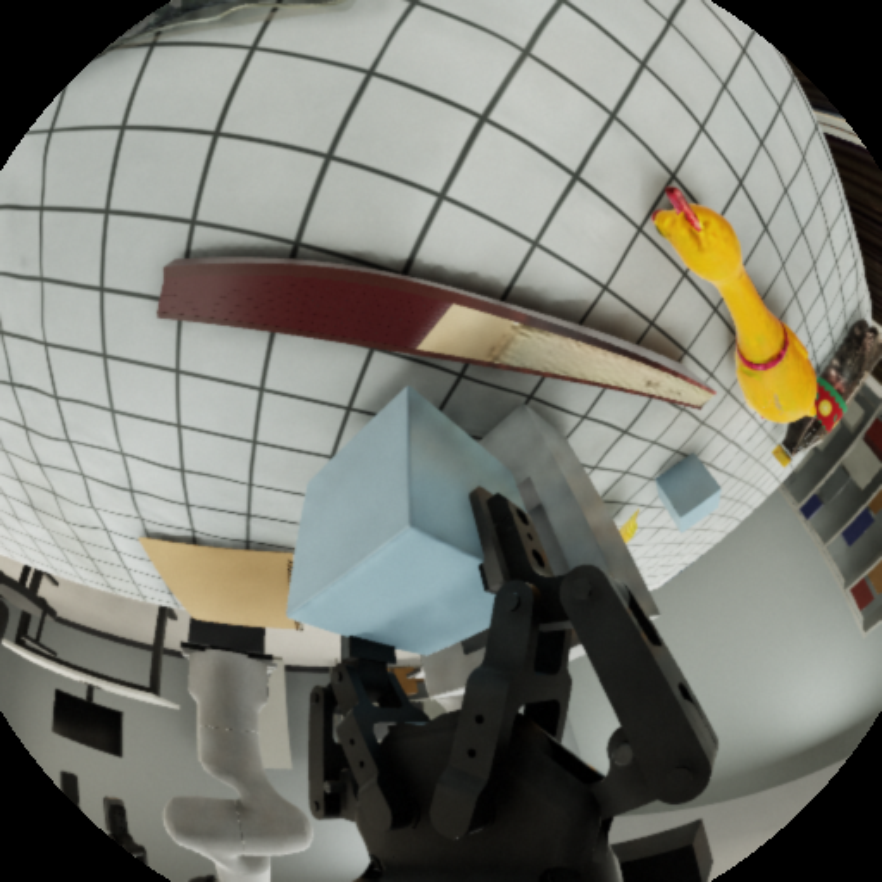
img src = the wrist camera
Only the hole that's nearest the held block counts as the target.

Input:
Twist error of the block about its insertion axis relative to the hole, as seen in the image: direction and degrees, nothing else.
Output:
counterclockwise 2°
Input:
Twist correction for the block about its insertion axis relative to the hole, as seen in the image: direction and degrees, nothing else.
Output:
clockwise 2°
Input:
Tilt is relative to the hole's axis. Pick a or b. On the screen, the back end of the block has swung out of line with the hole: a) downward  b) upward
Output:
b
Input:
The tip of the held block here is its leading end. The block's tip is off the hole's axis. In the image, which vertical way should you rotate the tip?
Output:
Up
